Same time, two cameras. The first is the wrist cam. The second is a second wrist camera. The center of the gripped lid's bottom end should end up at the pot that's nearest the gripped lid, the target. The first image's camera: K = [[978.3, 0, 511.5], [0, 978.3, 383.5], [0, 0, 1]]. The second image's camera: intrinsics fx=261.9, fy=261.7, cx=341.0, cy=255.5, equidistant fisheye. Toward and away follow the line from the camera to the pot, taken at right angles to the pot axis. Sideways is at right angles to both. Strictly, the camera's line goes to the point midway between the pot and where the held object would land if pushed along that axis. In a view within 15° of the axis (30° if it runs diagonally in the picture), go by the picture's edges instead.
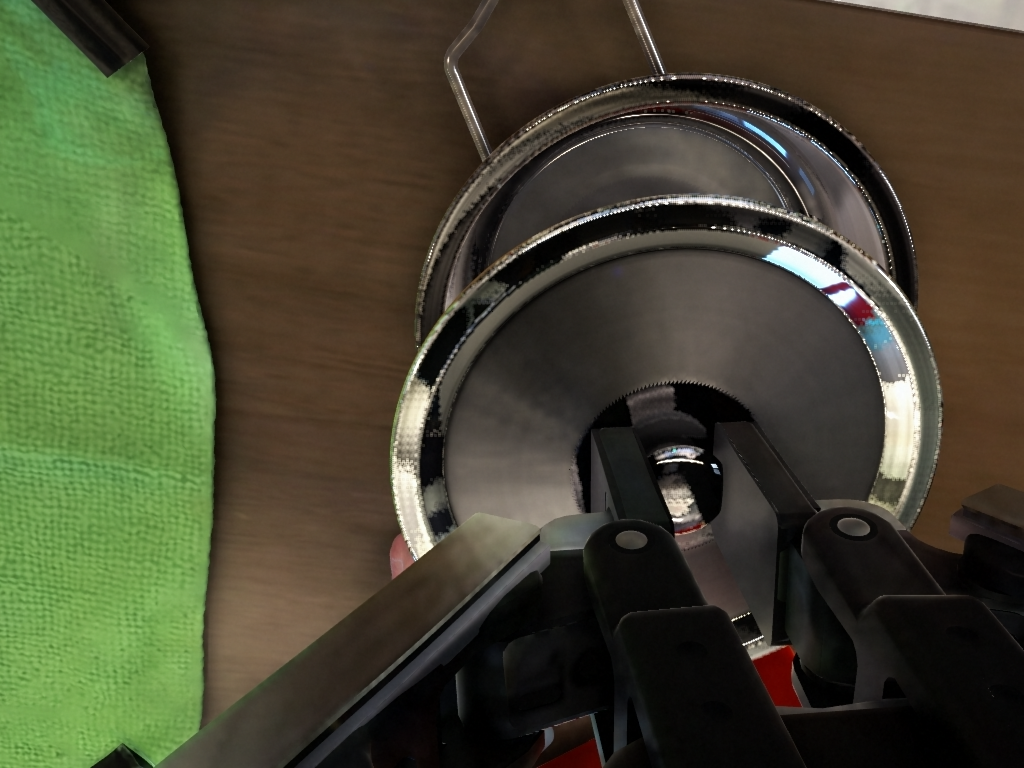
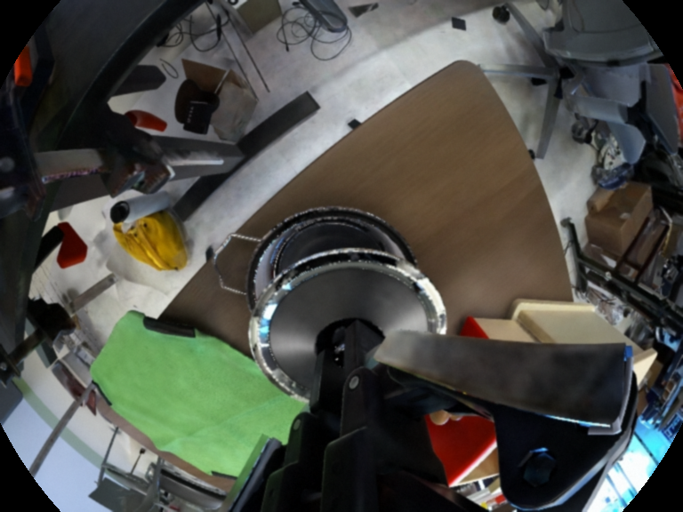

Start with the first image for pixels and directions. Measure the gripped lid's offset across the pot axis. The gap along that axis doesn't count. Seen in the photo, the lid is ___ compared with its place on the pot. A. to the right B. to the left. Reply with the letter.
B
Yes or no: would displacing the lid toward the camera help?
Yes
